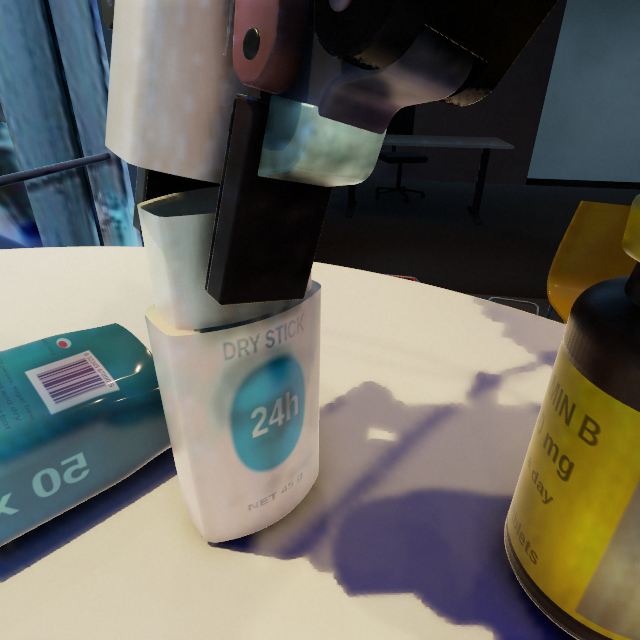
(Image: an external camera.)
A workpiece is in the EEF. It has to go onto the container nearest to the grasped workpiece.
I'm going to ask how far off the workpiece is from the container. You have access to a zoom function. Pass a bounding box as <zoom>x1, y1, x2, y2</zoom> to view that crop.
<zoom>90, 20, 390, 320</zoom>
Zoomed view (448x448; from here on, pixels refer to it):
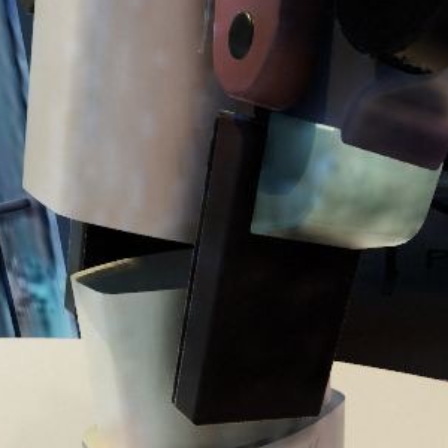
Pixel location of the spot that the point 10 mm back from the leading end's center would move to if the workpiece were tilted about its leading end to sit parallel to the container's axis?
(188, 150)
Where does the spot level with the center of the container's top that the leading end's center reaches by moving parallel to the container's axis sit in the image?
(199, 265)
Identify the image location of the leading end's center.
(195, 223)
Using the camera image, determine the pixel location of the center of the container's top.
(209, 263)
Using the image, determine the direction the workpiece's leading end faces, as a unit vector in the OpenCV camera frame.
[-0.27, 0.86, 0.42]
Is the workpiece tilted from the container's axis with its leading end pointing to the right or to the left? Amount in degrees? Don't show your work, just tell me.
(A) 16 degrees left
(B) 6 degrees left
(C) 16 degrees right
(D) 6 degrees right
A
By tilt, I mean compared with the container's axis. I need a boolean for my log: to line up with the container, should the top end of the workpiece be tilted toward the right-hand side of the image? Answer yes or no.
no
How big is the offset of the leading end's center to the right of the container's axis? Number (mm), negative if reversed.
-1
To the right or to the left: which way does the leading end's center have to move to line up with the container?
Right
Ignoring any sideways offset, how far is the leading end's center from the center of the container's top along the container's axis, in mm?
6 mm
